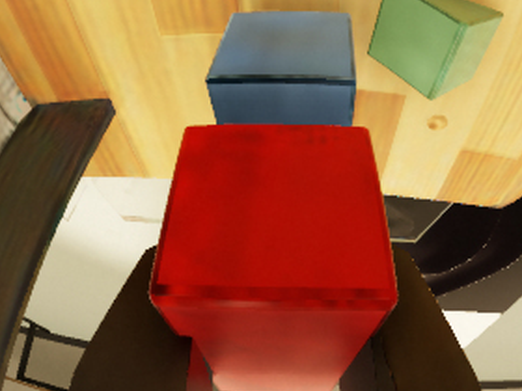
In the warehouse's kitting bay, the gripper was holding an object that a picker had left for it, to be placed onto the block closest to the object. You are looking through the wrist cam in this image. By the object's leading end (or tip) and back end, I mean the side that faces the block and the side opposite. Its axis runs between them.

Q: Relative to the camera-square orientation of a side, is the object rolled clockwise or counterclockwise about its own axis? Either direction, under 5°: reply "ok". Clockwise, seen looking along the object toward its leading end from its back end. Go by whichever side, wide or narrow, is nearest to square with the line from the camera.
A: ok
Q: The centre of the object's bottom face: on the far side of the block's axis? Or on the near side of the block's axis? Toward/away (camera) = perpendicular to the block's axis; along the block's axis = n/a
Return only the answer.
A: Near side
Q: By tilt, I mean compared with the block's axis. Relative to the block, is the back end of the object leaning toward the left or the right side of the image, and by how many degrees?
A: Toward the right side, 5 degrees
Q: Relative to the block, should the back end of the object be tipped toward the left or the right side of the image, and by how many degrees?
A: Toward the left side, 5 degrees
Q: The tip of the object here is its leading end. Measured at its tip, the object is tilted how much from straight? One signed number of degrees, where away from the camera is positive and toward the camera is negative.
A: +4°
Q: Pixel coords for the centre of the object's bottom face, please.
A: (277, 232)
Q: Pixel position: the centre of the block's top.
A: (286, 177)
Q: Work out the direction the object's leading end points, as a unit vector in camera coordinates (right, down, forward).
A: [0.04, -0.86, 0.51]
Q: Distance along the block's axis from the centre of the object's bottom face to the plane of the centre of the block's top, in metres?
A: 0.0167 m
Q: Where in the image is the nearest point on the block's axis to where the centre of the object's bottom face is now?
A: (279, 237)
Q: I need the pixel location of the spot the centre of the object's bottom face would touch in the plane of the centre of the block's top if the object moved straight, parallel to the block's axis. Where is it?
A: (284, 171)
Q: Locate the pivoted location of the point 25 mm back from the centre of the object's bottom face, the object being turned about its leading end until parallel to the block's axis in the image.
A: (262, 346)
